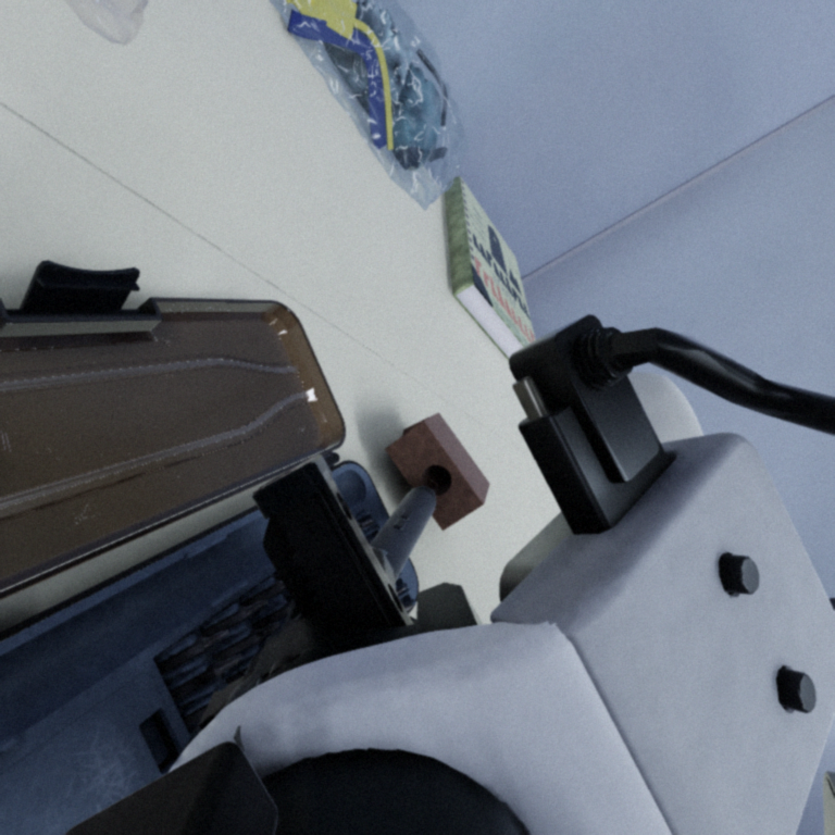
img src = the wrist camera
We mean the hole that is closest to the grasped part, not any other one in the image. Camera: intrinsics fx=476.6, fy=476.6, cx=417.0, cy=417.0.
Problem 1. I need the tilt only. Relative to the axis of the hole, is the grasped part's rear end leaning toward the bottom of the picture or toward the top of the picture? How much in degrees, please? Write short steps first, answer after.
Leading end at (430, 486)
50 mm back along its center line: (406, 524)
If it were straight, that would be at (409, 513)
The difference has a component of 11.0 px toward the bottom of the picture
At about 2.1 px/mm, that's 11.0 / 2.1 = 5.2 mm
Its rear end leans asin(5.2 / 50) = 6° that way, so its leading end points toward the top of the picture
Answer: down, 6°
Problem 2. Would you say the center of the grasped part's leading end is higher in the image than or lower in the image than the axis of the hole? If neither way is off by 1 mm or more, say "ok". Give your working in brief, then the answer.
Leading end at (430, 486), hole at (436, 480)
Gap along the axis ≈ 1.9 mm
Pushed straight in, it lands at (431, 485)
Its miss has a component of 5.9 px toward the bottom of the picture
Scale that way ≈ 1.73 px/mm
Offset = 5.9 / 1.73 = 3.4 mm
Answer: lower
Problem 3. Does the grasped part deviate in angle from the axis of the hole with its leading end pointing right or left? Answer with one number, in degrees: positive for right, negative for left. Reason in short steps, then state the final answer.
Leading end at (430, 486)
50 mm back along its center line: (406, 524)
If it were straight, that would be at (409, 513)
The difference has a component of 3.1 px left
At about 2.1 px/mm, that's 3.1 / 2.1 = 1.5 mm
Its rear end leans asin(1.5 / 50) = 2° that way, so its leading end points right
Answer: 2
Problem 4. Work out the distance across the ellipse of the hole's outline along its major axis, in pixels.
31 px
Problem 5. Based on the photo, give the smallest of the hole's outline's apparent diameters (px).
30 px
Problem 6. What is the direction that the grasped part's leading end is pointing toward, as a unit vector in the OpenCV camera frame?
[0.25, -0.21, 0.95]
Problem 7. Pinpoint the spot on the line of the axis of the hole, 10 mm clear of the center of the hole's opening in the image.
(432, 484)
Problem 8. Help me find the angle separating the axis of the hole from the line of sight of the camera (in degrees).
17°
